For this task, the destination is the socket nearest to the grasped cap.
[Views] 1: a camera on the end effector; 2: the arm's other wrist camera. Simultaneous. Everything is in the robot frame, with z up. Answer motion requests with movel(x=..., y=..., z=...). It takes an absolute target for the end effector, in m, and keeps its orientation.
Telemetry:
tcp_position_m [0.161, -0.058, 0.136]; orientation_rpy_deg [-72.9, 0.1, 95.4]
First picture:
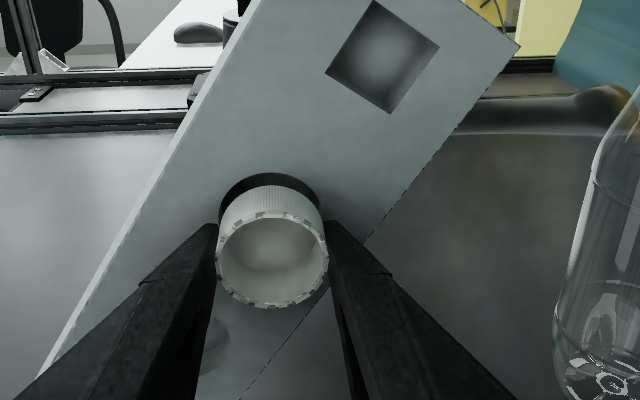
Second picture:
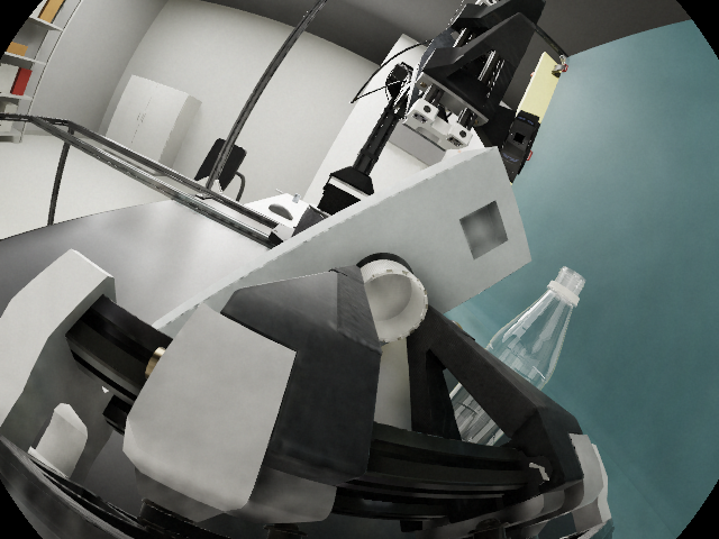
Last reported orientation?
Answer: [-72.9, 0.1, 95.4]
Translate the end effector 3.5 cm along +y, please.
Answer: movel(x=0.161, y=-0.023, z=0.136)
